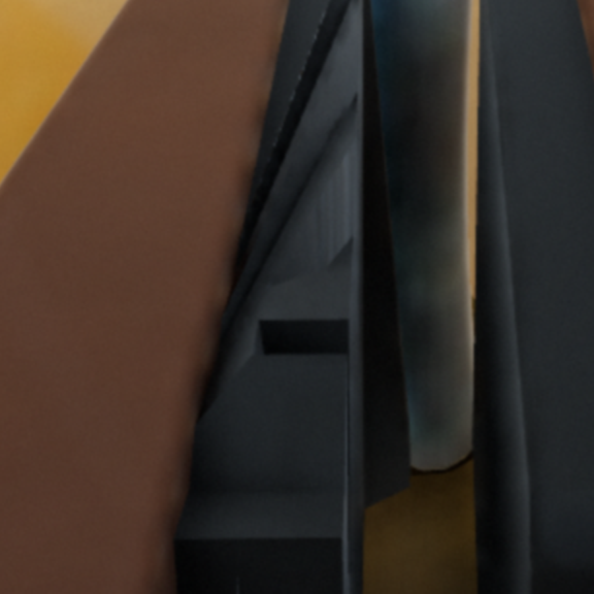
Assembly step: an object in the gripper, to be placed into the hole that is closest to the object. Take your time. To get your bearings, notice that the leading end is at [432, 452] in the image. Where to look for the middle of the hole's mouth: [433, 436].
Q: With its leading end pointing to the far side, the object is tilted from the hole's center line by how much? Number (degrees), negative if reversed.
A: 1.8
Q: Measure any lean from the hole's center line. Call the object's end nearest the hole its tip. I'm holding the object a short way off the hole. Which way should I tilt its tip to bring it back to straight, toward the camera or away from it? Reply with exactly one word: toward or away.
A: toward
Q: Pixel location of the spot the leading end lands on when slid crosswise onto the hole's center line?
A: [429, 413]
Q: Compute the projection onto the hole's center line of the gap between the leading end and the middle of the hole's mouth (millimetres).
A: 2 mm
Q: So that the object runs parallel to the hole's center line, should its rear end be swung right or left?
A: Left
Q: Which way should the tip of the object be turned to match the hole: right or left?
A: Right
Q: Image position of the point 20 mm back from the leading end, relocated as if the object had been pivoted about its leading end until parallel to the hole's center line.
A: [375, 102]
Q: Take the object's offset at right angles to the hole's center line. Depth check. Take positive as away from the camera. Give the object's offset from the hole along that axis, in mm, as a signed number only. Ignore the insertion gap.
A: -3
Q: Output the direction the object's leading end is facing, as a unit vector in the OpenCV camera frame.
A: [0.02, 0.90, 0.44]
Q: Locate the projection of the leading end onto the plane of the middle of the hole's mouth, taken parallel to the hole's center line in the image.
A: [436, 475]
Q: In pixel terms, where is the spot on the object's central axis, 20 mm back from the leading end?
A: [423, 103]
